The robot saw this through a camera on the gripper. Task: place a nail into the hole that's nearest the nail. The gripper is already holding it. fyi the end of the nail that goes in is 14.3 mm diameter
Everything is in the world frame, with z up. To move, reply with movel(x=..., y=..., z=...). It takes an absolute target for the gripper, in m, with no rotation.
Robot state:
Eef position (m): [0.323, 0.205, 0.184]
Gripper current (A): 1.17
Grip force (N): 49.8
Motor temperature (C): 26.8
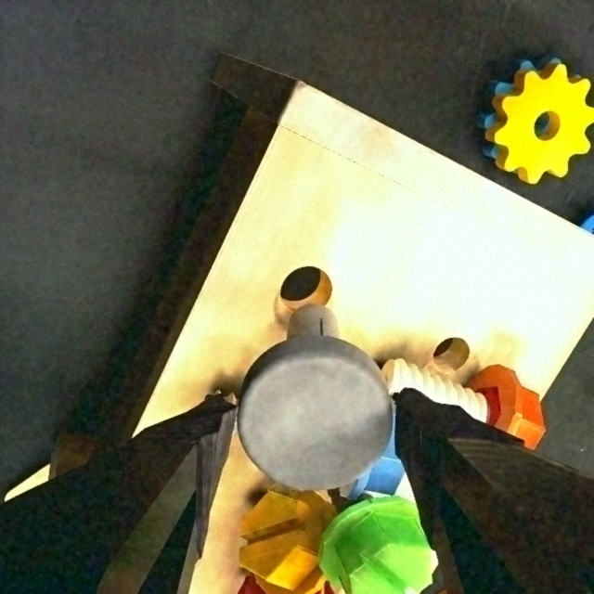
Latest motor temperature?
26.8 C

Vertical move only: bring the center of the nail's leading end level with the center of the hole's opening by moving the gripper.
movel(x=0.323, y=0.205, z=0.174)

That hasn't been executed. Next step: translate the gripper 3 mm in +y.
movel(x=0.323, y=0.208, z=0.184)
